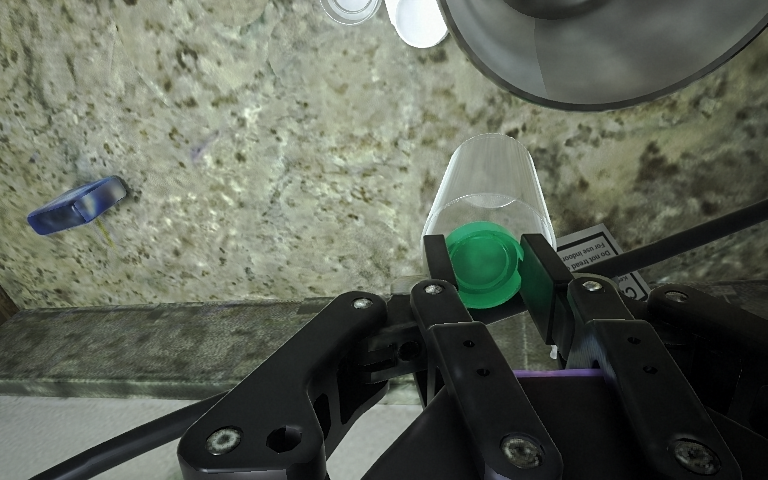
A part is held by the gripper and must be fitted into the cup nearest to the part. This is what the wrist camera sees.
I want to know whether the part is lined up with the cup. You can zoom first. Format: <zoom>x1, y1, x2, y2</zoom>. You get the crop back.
<zoom>360, 80, 600, 320</zoom>
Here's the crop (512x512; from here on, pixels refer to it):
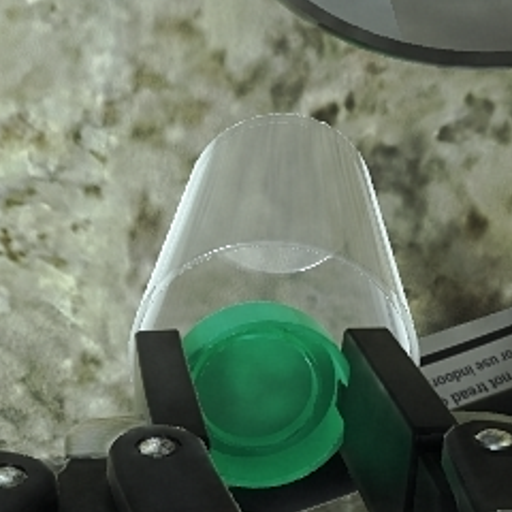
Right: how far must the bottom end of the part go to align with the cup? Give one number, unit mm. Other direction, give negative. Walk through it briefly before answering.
Leading end at [253, 382], cup at [268, 367]
Gap along the axis ≈ 16.3 mm
Pushed straight in, it lands at [256, 332]
Its miss has a component of 14.4 px left
Scale that way ≈ 5.55 px/mm
Offset = 14.4 / 5.55 = 2.6 mm
Final answer: 2.6
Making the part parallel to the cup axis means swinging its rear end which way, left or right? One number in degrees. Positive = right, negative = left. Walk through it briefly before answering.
Leading end at [253, 382]
10 mm back along its center line: [263, 409]
If it were straight, that would be at [250, 418]
The difference has a component of 12.5 px right
At about 6.35 px/mm, that's 12.5 / 6.35 = 2.0 mm
Its rear end leans asin(2.0 / 10) = 12° that way, so its leading end points left
Final answer: -12
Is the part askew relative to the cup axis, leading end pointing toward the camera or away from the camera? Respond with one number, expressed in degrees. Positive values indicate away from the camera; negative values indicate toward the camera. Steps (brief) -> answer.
Leading end at [253, 382]
10 mm back along its center line: [263, 409]
If it were straight, that would be at [250, 418]
The difference has a component of 8.5 px toward the camera
At about 5.03 px/mm, that's 8.5 / 5.03 = 1.7 mm
Its rear end leans asin(1.7 / 10) = 10° that way, so its leading end points away from the camera
Final answer: 10
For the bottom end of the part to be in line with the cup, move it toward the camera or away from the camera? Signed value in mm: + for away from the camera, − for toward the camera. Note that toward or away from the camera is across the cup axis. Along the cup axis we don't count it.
7.5
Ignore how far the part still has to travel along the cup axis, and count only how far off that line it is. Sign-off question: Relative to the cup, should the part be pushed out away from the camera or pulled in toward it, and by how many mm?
Out away from the camera, 7.5 mm
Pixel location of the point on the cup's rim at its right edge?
[410, 376]
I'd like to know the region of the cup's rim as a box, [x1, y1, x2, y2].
[136, 247, 410, 472]
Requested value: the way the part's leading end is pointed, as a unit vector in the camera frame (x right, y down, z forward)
[0.01, -0.38, 0.92]
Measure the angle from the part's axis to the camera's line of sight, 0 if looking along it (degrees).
27 deg
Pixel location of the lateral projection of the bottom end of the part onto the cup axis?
[266, 419]
